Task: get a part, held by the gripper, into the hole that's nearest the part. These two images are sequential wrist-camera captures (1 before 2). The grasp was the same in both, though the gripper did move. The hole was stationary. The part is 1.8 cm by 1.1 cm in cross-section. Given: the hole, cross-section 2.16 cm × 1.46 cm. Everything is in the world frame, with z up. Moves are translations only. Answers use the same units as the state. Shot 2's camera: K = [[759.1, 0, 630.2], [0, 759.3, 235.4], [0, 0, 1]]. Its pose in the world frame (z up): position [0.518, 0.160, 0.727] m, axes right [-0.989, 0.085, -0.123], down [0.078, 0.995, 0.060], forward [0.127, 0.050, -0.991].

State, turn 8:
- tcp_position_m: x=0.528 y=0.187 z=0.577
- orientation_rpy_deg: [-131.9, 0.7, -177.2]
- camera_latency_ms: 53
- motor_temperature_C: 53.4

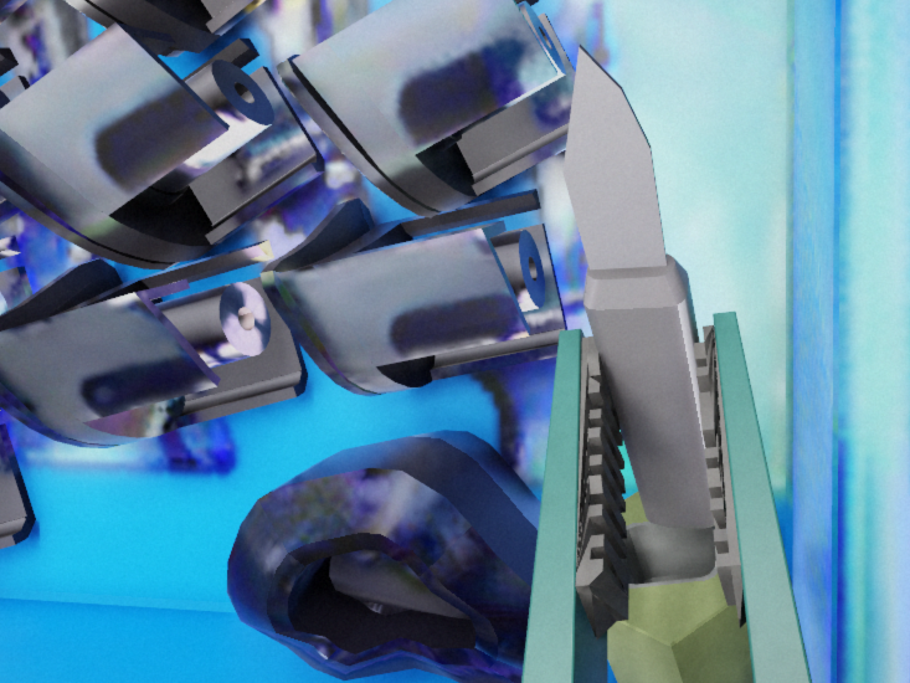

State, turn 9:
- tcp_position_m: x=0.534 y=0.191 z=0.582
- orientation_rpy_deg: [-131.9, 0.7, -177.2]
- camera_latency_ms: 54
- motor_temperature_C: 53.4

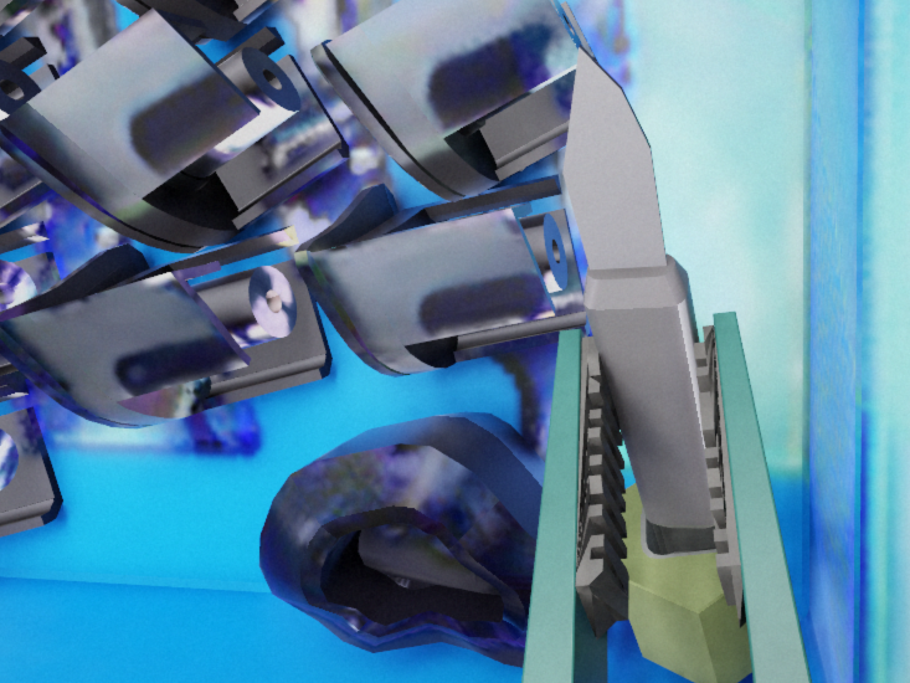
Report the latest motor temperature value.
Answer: 53.4 C
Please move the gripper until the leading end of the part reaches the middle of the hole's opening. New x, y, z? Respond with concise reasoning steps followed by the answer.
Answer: Now at x=0.534 y=0.191 z=0.582
Move by x=-0.001 y=0.003 z=-0.002
x: 0.534 - 0.001 = 0.533
y: 0.191 + 0.003 = 0.194
z: 0.582 - 0.002 = 0.580
Answer: x=0.533 y=0.194 z=0.580
